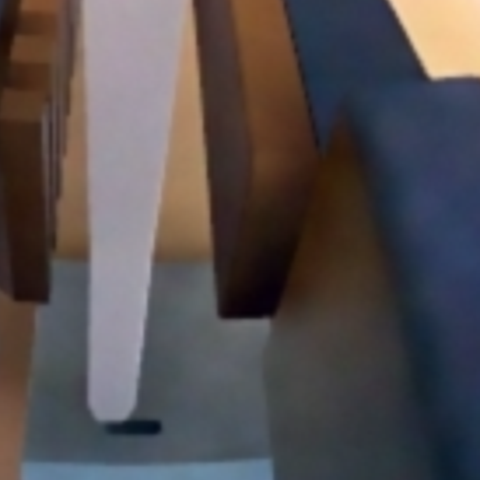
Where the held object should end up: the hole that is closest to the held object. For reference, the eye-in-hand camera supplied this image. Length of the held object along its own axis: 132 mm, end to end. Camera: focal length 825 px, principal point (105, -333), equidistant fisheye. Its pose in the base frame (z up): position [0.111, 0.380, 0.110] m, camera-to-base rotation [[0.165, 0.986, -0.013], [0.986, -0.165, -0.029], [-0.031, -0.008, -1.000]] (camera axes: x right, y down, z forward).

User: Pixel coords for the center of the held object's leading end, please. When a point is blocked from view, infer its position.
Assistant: (110, 416)

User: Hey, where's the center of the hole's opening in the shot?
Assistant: (133, 427)

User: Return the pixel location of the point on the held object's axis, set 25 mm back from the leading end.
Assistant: (120, 277)

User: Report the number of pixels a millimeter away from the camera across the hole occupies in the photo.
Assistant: 5.7

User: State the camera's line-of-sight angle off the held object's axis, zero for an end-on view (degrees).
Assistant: 39

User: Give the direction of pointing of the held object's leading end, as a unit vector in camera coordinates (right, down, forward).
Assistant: [-0.04, 1.00, -0.02]

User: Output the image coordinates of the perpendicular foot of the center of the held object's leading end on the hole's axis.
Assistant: (133, 419)

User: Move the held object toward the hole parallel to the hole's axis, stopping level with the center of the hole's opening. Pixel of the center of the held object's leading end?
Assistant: (110, 424)

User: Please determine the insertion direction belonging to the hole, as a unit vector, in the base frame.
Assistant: [0.98, -0.20, 0.00]

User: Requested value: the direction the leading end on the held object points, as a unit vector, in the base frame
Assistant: [0.98, -0.20, 0.02]

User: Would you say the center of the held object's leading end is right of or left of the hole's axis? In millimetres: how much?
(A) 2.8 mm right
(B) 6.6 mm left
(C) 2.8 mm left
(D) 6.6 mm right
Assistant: C

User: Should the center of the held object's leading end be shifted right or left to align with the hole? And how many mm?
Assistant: 2.8 mm right
